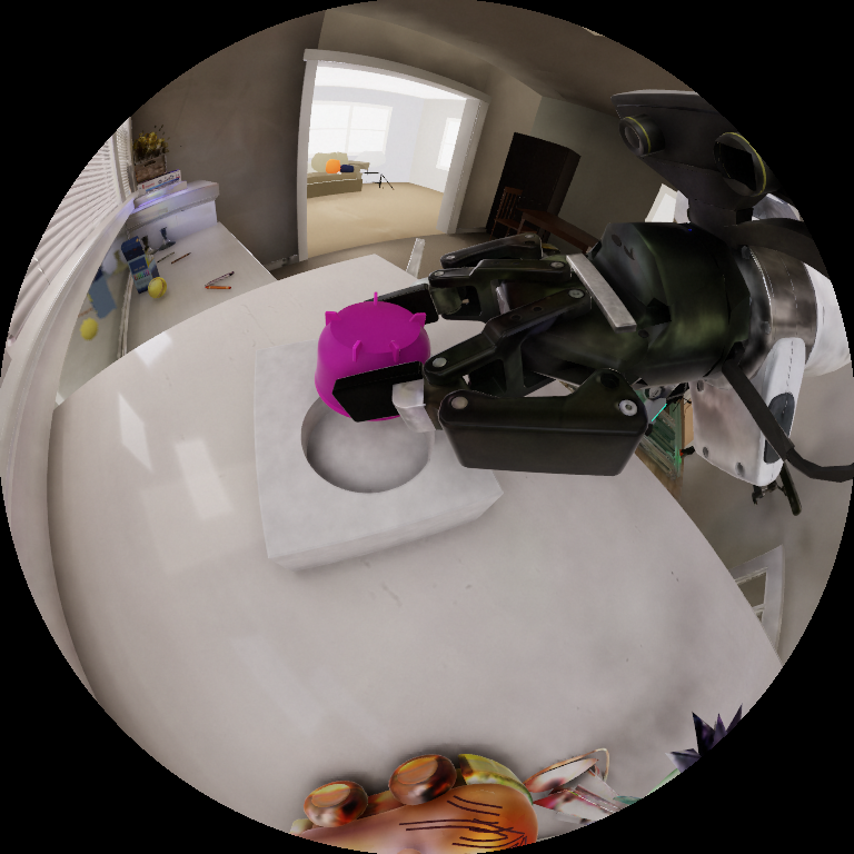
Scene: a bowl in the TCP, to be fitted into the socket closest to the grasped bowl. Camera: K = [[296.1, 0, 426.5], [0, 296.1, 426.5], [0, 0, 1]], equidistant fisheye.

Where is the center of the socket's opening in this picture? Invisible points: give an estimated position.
(367, 429)
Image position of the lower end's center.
(372, 374)
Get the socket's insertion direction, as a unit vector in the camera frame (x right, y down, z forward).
[-0.17, 0.57, 0.80]
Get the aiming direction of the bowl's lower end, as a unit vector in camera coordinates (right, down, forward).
[-0.16, 0.57, 0.80]
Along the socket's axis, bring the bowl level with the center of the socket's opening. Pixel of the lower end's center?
(372, 384)
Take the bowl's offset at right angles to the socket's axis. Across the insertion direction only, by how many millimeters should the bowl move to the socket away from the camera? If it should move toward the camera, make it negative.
-29.0 mm
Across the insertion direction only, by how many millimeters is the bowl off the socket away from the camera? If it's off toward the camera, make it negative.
+29.0 mm
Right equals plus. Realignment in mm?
-1.5 mm
